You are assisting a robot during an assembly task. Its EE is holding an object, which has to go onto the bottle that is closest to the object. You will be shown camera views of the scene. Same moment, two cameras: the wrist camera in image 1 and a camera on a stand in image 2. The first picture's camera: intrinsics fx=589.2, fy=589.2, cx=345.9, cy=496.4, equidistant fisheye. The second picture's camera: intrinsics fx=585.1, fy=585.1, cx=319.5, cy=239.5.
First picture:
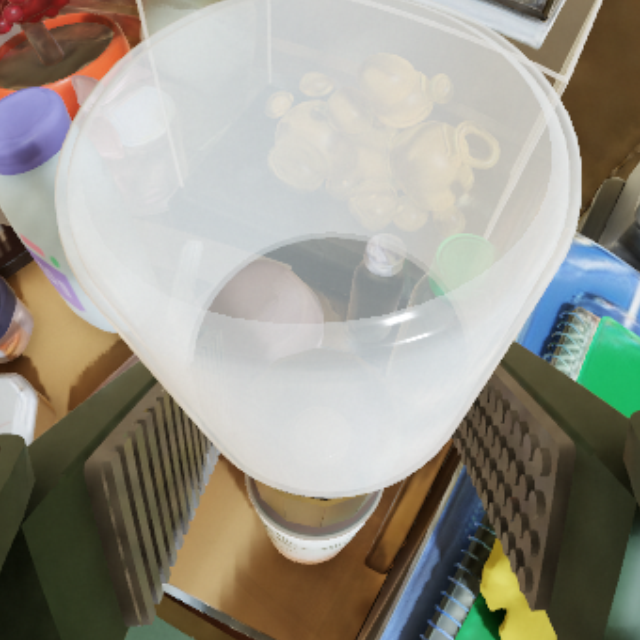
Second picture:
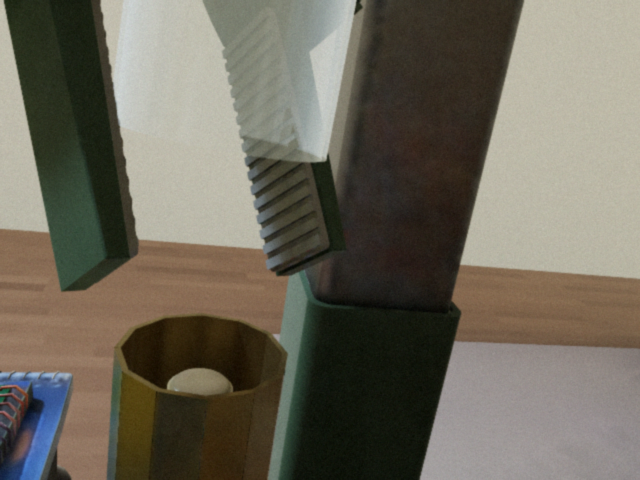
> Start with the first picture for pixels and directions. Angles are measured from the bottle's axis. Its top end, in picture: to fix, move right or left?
right

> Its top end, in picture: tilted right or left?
left

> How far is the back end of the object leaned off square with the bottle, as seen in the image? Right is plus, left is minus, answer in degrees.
-4°

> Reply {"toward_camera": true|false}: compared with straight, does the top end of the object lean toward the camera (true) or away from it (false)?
{"toward_camera": true}

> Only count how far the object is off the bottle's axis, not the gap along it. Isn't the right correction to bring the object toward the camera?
No
